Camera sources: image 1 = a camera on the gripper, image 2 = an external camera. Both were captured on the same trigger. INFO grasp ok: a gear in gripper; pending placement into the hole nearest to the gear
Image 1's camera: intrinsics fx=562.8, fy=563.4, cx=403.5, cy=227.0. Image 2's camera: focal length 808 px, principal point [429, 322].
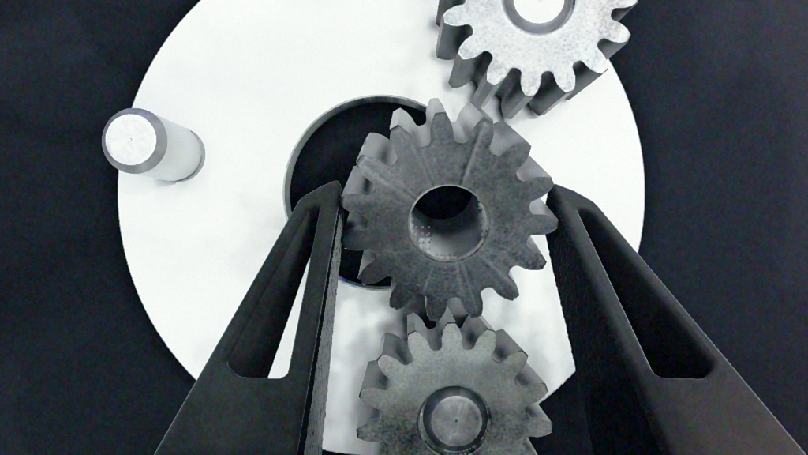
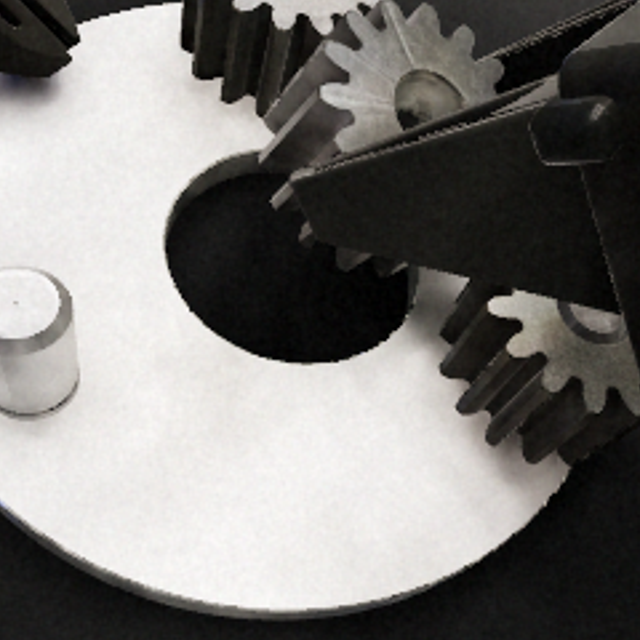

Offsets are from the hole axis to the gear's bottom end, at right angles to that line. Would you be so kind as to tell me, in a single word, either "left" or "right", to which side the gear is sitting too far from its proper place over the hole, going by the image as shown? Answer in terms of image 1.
right
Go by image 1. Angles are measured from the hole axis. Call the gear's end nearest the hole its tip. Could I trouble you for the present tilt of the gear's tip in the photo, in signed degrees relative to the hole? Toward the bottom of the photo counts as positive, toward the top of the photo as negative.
-18°
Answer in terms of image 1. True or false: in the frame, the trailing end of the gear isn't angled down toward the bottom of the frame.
False
